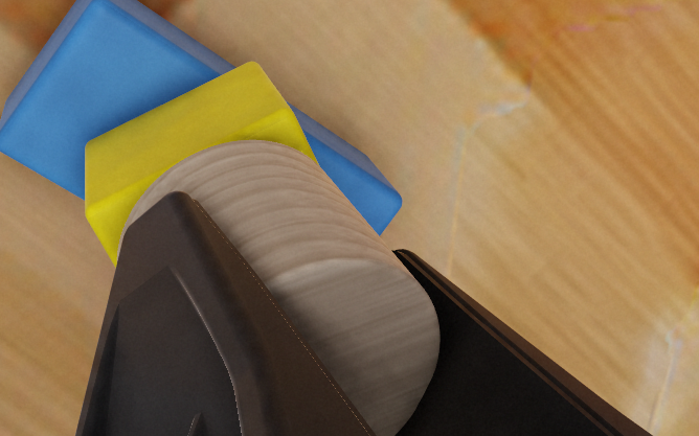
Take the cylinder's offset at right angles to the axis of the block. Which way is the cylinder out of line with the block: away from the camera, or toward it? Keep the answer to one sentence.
It is out of line toward the camera.

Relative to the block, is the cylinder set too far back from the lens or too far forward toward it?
Too far forward toward the lens, 5.0 mm.

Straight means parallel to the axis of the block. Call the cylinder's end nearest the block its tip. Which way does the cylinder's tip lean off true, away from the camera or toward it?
Toward

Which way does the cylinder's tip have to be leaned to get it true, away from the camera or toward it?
Away

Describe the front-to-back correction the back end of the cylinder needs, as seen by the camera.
Leaning toward the camera

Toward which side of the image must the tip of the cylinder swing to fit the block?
Right

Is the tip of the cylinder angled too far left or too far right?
Too far left

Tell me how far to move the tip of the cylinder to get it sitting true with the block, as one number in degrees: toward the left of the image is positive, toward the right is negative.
-7.0°
